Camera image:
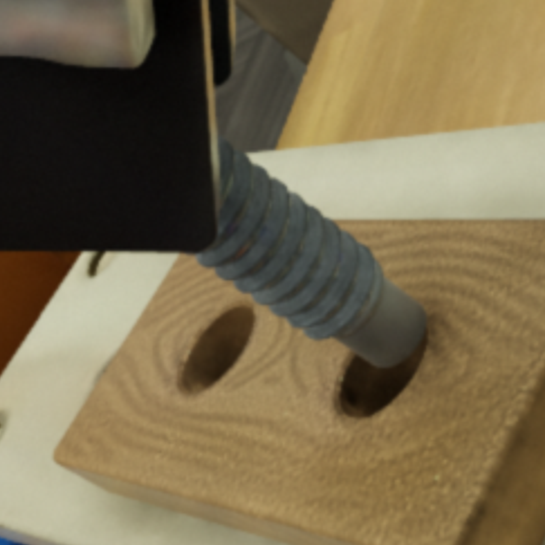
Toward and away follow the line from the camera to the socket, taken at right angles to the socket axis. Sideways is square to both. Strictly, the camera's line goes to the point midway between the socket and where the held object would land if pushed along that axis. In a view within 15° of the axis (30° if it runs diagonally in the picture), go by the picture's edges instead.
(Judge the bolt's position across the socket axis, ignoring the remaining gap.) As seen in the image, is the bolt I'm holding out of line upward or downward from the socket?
upward
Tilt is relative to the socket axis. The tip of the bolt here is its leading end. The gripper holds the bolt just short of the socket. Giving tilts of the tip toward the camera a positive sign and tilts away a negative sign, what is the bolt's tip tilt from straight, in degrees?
-4°
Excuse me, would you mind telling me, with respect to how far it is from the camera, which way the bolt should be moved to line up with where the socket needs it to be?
Farther from the camera
